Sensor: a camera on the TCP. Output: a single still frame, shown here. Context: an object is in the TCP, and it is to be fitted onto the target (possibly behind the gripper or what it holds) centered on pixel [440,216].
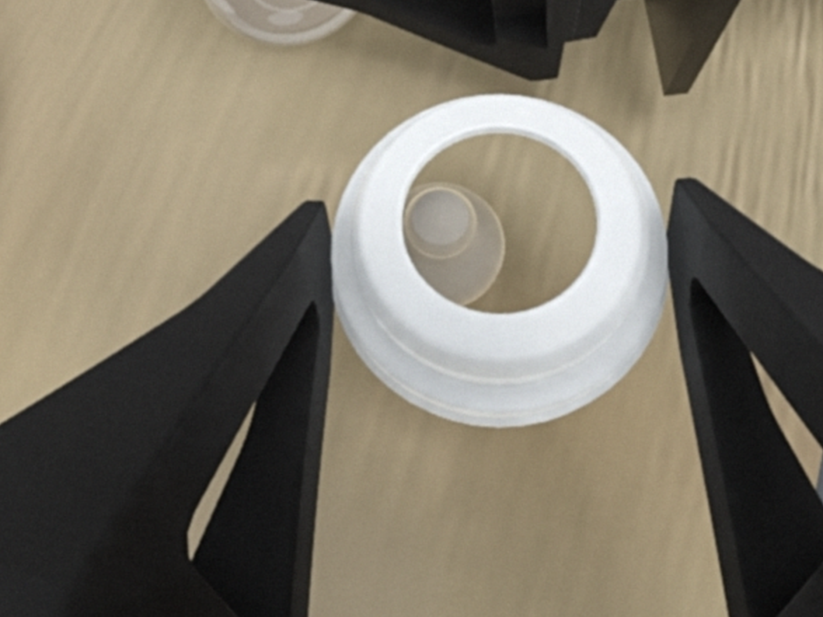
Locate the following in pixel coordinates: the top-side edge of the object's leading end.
(501, 111)
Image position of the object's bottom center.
(499, 261)
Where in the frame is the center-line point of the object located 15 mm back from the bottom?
(499, 235)
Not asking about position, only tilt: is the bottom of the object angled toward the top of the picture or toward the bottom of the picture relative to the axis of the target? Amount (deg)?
Down, 4°
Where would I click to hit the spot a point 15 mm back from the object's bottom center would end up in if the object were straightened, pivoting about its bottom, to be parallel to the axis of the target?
(507, 242)
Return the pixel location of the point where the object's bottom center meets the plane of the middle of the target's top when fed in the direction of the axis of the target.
(495, 269)
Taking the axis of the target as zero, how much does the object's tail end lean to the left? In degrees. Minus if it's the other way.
4
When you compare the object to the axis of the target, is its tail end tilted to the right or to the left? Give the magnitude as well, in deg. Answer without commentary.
Left, 4°
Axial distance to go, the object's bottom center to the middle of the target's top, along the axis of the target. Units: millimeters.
Unclear from nearly end-on: about 0 to 14 mm. A side view would help.
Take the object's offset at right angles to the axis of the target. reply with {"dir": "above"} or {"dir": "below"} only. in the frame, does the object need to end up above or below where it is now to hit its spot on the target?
{"dir": "above"}
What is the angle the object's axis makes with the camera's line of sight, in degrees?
14°
